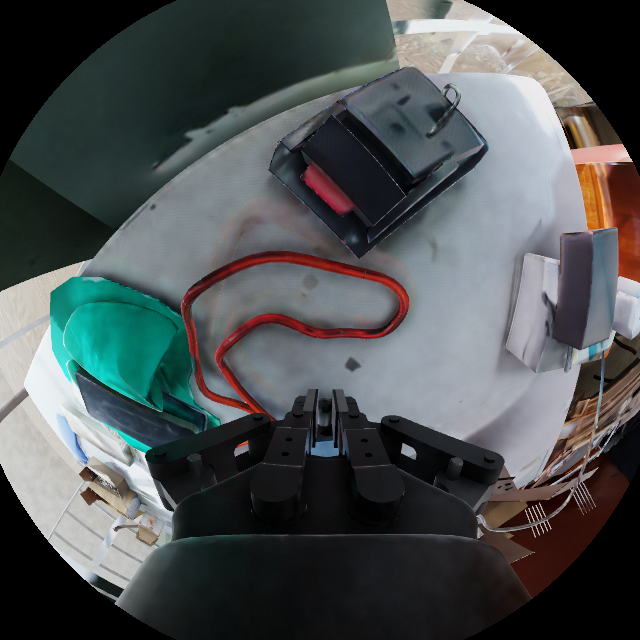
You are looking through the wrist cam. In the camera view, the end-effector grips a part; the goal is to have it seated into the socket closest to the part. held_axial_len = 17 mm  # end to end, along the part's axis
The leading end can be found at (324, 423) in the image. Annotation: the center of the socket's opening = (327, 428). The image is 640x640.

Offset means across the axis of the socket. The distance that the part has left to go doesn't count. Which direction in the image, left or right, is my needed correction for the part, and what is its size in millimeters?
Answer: Right, 2 mm
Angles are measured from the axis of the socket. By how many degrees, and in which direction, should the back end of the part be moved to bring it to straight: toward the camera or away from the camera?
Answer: 8.5°, toward the camera
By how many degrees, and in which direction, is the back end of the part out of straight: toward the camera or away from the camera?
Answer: 8.5°, away from the camera
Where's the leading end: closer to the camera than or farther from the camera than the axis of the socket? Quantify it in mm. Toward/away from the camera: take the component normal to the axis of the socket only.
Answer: farther, 2 mm
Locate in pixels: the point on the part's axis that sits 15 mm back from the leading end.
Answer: (325, 405)
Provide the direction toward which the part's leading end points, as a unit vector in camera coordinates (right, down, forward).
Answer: [-0.02, 0.97, 0.23]
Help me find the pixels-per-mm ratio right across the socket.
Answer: 1.5
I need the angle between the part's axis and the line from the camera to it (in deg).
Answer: 52.4 degrees
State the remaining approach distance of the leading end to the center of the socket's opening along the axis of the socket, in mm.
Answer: 3 mm
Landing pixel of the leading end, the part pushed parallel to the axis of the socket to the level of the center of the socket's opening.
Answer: (324, 425)
